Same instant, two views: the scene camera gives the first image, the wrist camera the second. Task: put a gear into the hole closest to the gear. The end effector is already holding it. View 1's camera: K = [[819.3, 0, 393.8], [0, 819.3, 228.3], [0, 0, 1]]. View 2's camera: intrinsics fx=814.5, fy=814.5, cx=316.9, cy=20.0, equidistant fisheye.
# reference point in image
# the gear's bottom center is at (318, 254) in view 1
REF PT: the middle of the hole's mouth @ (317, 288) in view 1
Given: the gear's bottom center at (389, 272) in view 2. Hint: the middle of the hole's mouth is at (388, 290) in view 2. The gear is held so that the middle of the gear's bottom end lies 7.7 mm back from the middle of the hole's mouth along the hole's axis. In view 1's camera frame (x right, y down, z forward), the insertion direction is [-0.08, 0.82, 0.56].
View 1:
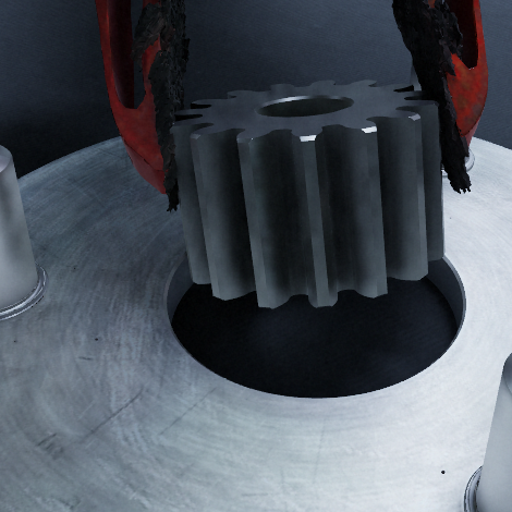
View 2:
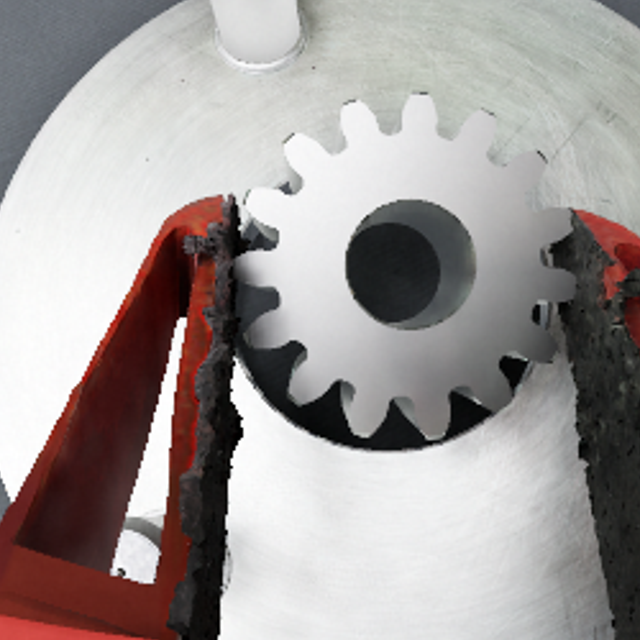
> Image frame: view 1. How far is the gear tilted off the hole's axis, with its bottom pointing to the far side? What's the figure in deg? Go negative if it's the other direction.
-14
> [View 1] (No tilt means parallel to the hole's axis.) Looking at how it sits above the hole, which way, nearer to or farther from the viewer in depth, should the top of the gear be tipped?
Toward the viewer
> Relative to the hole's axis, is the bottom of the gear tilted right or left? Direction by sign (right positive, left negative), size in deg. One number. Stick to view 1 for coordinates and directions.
7
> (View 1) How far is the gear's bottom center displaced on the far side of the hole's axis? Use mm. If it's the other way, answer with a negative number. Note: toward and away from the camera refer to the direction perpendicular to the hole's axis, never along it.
0
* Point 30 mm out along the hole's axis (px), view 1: (322, 134)
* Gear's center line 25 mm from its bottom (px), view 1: (304, 106)
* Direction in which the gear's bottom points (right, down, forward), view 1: [0.06, 0.93, 0.35]
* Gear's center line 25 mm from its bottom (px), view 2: (411, 264)
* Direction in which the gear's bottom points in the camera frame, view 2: [-0.02, 0.34, 0.94]
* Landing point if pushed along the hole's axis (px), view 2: (388, 287)
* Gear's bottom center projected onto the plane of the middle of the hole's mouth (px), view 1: (317, 290)
